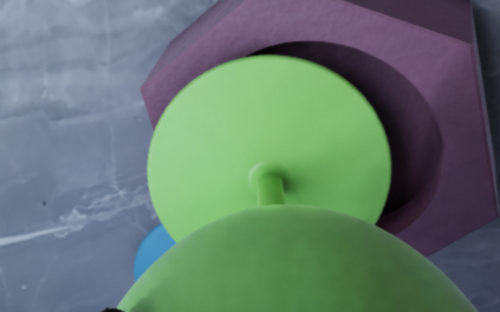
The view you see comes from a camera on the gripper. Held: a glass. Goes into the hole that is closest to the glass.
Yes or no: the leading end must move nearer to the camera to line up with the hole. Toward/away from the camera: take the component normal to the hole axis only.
yes

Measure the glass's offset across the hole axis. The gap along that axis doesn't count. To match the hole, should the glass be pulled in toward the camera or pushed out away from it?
Pulled in

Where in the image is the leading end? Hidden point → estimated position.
[268, 171]

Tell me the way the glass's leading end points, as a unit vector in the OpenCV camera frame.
[0.04, -0.28, 0.96]

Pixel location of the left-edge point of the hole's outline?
[198, 118]

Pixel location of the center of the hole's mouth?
[315, 152]

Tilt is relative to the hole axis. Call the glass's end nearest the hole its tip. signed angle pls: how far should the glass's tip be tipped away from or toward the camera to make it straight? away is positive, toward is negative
-14°

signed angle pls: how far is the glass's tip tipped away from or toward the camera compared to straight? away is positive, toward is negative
+14°

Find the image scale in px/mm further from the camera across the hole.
2.6

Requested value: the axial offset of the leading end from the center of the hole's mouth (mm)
12 mm

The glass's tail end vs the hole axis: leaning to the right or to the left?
right

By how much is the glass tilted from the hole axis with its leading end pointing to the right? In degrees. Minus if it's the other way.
-9

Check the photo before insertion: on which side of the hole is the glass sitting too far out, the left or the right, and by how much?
The left, 12 mm

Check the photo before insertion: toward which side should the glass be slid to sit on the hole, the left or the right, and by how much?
The right, 12 mm

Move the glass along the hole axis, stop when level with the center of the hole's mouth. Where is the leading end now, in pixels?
[275, 150]

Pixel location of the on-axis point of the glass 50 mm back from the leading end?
[275, 248]
